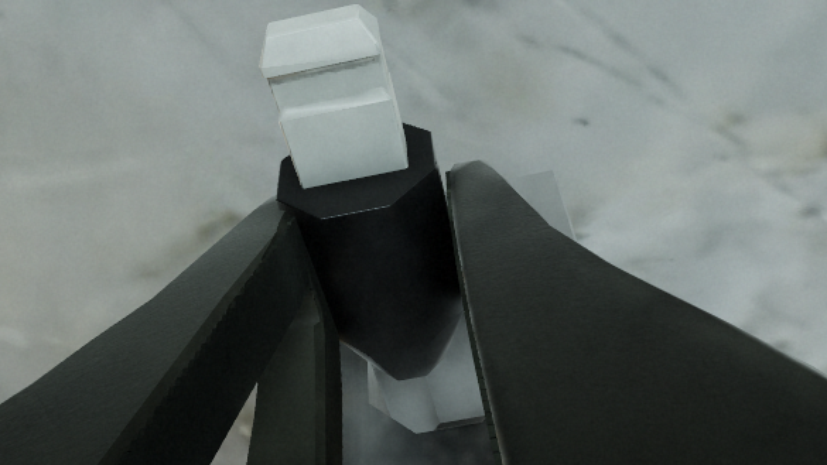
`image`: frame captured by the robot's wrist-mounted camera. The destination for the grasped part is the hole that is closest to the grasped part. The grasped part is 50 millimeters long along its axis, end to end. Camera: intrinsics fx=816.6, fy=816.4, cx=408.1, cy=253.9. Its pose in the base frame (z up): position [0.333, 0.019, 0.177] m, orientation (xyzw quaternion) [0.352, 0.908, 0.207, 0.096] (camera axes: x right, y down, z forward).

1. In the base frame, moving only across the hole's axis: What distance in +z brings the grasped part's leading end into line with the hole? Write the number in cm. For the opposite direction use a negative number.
0.1
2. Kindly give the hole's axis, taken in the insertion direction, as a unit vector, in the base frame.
[0.49, 0.82, -0.30]
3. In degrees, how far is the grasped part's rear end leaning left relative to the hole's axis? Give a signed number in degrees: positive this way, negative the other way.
-1
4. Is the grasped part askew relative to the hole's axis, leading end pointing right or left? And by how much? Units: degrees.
1° left
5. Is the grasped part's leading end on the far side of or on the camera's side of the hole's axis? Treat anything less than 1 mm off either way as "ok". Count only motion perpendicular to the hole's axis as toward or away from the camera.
far side
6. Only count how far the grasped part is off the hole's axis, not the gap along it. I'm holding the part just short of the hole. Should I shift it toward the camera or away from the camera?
I should shift it toward the camera.
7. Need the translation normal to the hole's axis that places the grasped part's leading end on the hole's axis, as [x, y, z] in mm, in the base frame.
[-3.1, 2.4, 1.5]
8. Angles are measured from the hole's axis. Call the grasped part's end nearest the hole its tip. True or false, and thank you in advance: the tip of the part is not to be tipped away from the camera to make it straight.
False
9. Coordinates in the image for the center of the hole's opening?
(441, 364)
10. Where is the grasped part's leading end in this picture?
(411, 354)
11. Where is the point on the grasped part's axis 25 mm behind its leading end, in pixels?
(369, 214)
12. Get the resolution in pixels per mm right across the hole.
7.3
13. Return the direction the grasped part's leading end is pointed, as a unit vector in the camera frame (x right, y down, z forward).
[0.20, 0.74, 0.65]
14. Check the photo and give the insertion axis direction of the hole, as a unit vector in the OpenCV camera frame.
[0.20, 0.71, 0.68]
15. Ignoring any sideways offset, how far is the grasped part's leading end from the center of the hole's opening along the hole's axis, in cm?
0.1 cm
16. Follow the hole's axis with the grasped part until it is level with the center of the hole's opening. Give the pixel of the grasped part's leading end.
(412, 360)
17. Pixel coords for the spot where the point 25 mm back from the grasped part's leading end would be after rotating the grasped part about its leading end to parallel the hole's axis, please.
(368, 221)
